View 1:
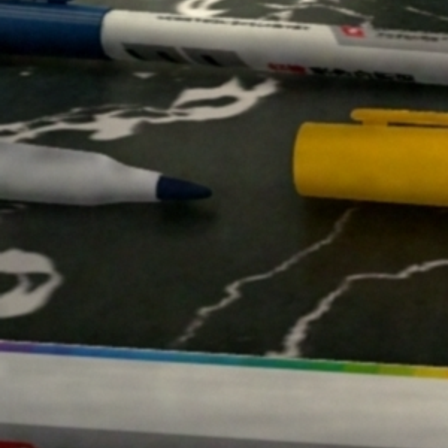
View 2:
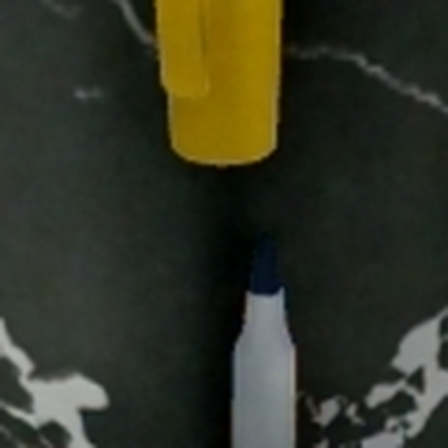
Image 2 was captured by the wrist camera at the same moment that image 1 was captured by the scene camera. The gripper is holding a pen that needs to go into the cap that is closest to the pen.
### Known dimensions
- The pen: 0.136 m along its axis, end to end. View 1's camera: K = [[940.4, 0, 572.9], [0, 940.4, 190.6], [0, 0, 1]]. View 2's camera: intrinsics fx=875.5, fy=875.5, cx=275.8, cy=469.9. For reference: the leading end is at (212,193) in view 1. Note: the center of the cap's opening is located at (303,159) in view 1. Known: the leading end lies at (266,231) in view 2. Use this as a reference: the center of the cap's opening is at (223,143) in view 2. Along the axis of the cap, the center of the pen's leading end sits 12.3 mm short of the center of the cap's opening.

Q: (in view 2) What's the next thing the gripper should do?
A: Tilt the pen's tail end 3 degrees away from the camera, pivoting on its leading end. Shift the pen 4.6 mm left and 4.2 mm toward the camera. Then push it straight in.
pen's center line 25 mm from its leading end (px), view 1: (38,174)
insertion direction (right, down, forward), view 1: [1.00, 0.06, 0.03]
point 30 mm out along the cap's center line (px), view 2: (229,375)
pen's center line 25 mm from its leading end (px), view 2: (264,405)
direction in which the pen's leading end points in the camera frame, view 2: [0.02, -0.76, -0.64]
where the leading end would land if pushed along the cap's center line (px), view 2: (267,127)
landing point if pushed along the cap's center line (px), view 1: (296,198)
